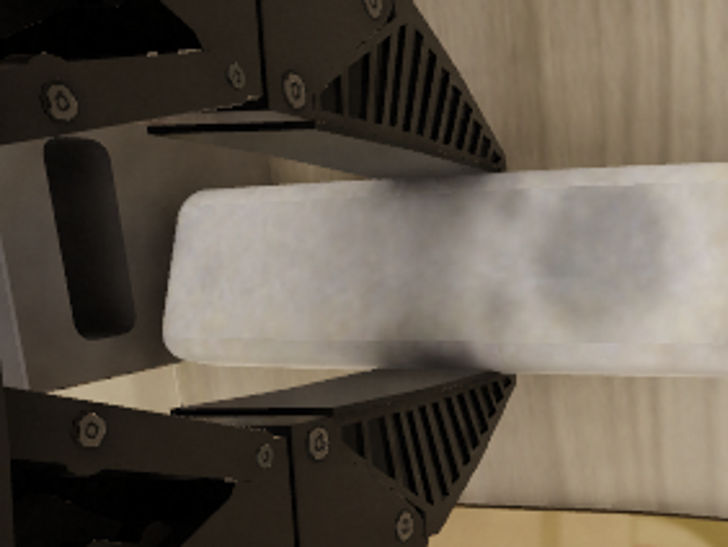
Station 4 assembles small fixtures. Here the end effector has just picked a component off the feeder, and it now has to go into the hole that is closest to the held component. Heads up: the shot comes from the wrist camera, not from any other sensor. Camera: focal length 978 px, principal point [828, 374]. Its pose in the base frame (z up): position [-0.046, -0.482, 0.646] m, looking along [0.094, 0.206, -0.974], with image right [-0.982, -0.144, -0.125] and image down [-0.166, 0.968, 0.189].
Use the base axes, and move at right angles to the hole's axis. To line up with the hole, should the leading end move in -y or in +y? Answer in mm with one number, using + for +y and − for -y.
-9.6

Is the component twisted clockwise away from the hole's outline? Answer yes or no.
Yes

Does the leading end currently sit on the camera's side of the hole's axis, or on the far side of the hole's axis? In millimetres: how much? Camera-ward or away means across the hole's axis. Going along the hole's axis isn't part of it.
Far side, 20.0 mm

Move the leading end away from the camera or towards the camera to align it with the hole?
Towards

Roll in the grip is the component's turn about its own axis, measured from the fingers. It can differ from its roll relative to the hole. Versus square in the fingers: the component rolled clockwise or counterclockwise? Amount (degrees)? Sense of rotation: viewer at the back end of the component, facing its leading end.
Clockwise, 14 degrees

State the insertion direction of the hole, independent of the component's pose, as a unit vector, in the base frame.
[0.98, 0.18, 0.00]

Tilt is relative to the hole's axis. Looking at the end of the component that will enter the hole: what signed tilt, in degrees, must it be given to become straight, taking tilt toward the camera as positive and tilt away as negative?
12°

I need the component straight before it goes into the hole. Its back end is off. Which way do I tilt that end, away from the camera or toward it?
Away from the camera.

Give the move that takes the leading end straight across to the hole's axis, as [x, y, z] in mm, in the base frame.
[1.7, -9.6, 19.5]

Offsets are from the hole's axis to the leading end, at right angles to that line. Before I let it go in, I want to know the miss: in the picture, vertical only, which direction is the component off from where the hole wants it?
Down

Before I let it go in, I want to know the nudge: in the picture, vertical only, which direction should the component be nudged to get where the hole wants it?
Up

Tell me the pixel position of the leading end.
[189, 277]

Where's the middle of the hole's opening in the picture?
[92, 239]

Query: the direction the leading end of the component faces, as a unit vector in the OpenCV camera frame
[-0.95, -0.02, 0.32]

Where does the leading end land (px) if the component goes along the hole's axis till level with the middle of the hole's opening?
[172, 277]

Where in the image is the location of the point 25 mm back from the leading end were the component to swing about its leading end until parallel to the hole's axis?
[290, 275]

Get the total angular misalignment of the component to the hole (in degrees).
12 degrees
